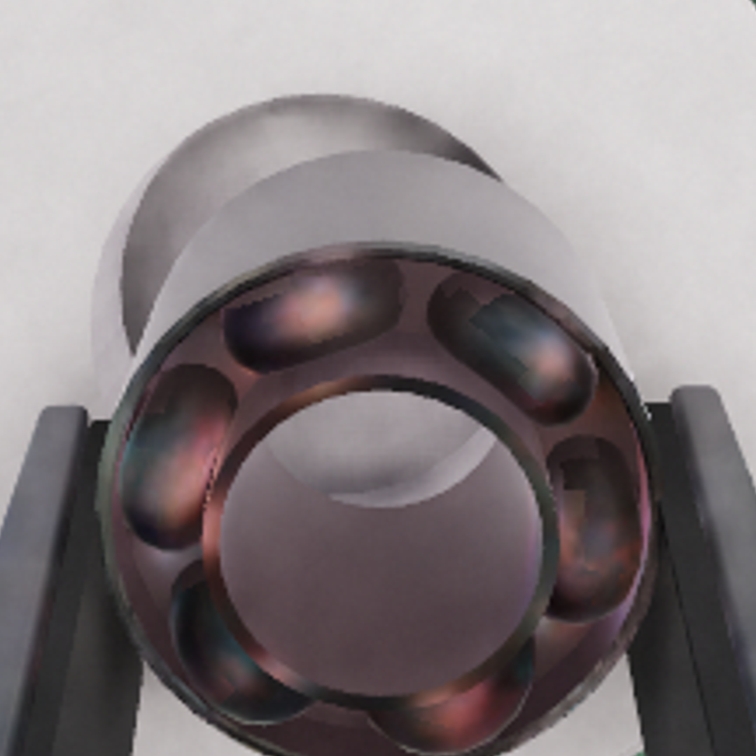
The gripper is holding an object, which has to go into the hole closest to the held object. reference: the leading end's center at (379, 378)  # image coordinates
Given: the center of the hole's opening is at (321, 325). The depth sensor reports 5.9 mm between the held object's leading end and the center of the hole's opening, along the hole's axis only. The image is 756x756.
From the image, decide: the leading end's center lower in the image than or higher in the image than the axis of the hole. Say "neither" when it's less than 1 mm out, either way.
Lower
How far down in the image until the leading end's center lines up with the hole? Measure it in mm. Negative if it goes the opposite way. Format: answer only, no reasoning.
-4.1
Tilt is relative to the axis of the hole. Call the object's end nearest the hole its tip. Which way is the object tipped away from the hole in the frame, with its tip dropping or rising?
rising
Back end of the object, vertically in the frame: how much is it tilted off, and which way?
8.1°, down
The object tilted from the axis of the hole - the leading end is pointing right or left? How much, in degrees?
0.0°
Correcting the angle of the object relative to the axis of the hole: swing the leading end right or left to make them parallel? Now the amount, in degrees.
0.0°
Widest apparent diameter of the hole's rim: 465 px
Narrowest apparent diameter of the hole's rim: 458 px
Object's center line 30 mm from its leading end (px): (380, 508)
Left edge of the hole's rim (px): (89, 324)
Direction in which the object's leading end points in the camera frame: [0.02, -0.16, 0.99]
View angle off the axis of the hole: 10.2°
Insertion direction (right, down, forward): [0.02, -0.02, 1.00]
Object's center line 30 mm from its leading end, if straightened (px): (380, 456)
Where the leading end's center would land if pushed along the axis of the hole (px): (379, 366)
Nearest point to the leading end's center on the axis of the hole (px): (319, 336)
